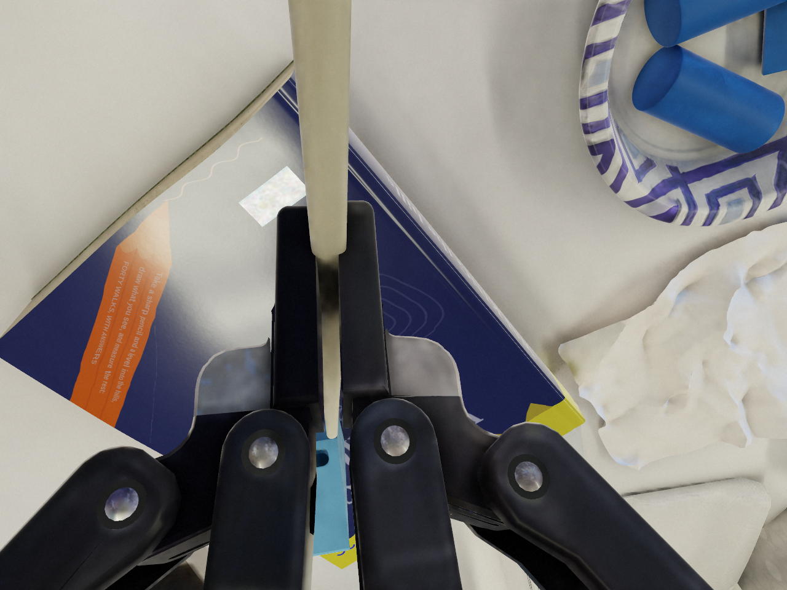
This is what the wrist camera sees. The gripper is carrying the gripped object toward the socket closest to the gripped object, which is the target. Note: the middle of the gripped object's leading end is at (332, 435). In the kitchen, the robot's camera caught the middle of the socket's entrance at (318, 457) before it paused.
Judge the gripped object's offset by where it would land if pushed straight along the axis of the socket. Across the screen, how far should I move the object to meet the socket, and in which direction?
5.9 mm to the left
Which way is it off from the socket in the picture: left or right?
Right
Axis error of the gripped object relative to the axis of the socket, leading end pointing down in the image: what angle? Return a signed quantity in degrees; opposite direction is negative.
2
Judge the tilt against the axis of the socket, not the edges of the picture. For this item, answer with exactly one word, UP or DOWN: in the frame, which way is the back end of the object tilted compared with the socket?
UP
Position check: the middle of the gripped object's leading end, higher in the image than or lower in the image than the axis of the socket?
higher
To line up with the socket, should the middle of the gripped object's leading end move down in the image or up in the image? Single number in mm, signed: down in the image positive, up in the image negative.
4.9
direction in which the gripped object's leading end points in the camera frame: [-0.09, 0.46, 0.88]
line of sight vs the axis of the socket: 9°
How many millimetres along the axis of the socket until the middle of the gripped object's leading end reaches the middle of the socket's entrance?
Hard to tell from nearly end-on: probably 23 to 49 mm. A side view would settle it.
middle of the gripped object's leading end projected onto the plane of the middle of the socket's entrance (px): (332, 446)
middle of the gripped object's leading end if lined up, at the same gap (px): (316, 447)
